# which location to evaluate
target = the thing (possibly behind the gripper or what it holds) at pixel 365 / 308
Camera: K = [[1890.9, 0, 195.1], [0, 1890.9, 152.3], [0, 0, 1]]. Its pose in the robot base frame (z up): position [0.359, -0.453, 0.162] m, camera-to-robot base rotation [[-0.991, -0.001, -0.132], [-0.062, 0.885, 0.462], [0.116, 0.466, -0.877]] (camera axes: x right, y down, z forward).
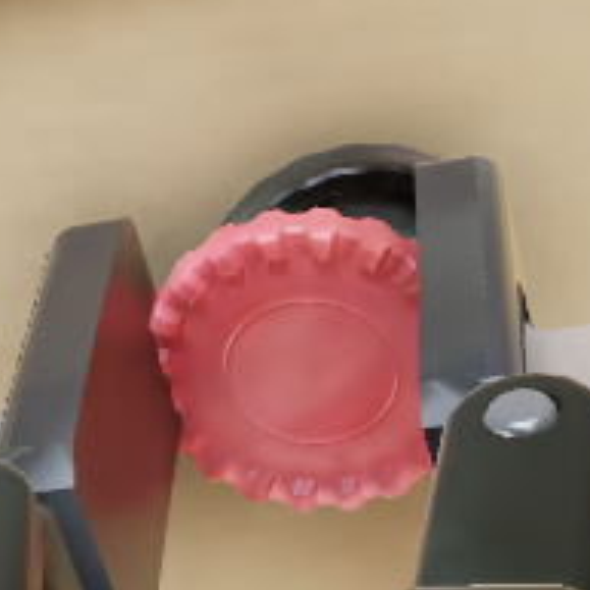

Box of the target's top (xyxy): [207, 170, 522, 437]

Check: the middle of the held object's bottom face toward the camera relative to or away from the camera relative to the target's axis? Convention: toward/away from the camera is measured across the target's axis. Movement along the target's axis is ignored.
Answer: Toward

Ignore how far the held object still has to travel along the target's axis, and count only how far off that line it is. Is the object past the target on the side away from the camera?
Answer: No
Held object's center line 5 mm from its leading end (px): (310, 378)

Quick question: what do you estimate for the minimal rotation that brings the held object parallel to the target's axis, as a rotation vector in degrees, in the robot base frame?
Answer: [2, -13, 0]

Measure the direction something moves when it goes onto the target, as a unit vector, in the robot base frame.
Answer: [0.00, 0.00, -1.00]
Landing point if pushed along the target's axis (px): (300, 305)
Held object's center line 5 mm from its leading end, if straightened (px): (322, 378)
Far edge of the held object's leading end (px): (356, 477)
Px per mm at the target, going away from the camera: 8.3
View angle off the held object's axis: 35°
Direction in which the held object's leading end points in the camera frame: [0.11, -0.48, 0.87]
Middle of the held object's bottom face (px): (313, 348)
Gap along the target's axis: 7.5 mm
